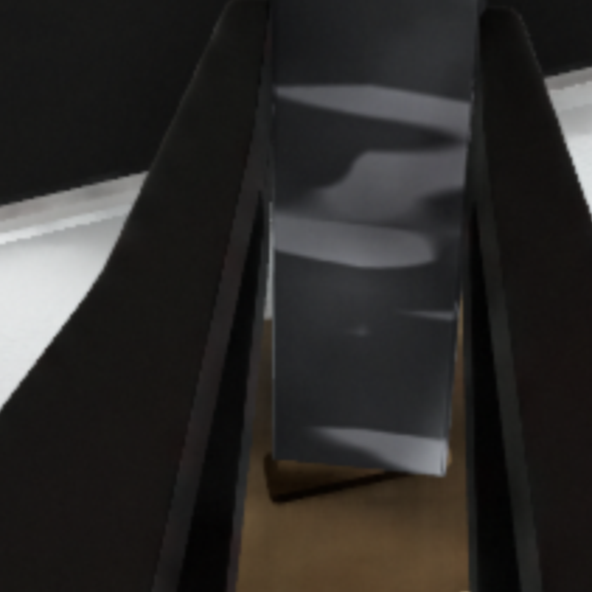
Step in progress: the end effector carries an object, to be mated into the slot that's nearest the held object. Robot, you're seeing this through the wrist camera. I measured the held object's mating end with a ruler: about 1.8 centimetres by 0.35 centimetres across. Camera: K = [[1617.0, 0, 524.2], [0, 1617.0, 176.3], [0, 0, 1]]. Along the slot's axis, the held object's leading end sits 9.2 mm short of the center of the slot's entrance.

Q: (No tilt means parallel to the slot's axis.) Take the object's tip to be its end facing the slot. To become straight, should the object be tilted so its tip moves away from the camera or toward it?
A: It should be tilted so its tip moves away from the camera.

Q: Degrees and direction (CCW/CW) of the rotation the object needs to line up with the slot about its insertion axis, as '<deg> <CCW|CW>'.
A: 19.8 CCW

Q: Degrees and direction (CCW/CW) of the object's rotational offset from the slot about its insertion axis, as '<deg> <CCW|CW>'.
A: 19.8 CW

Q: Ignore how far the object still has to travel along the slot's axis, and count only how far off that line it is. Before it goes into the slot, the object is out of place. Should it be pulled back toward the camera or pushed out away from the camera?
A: Pushed out

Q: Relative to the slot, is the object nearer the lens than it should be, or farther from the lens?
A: Nearer

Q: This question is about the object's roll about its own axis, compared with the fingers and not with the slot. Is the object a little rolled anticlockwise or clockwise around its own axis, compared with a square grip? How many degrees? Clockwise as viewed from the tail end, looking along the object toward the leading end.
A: Clockwise, 5.8 degrees

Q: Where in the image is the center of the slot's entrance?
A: (357, 460)

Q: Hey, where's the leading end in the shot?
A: (360, 458)

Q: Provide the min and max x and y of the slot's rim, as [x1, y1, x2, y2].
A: [260, 417, 453, 505]

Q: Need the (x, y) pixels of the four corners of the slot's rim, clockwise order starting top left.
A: (260, 454), (441, 417), (453, 466), (270, 505)

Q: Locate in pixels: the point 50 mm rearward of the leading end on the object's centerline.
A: (376, 68)

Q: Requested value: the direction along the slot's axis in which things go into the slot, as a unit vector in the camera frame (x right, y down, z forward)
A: [-0.11, 0.45, 0.89]

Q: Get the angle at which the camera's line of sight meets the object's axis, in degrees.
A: 40.4 degrees

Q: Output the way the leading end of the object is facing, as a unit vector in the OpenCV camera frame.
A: [-0.09, 0.77, 0.63]

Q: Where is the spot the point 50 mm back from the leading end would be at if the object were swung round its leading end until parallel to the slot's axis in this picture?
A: (374, 265)

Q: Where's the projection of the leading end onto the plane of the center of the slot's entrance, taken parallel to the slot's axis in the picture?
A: (358, 483)
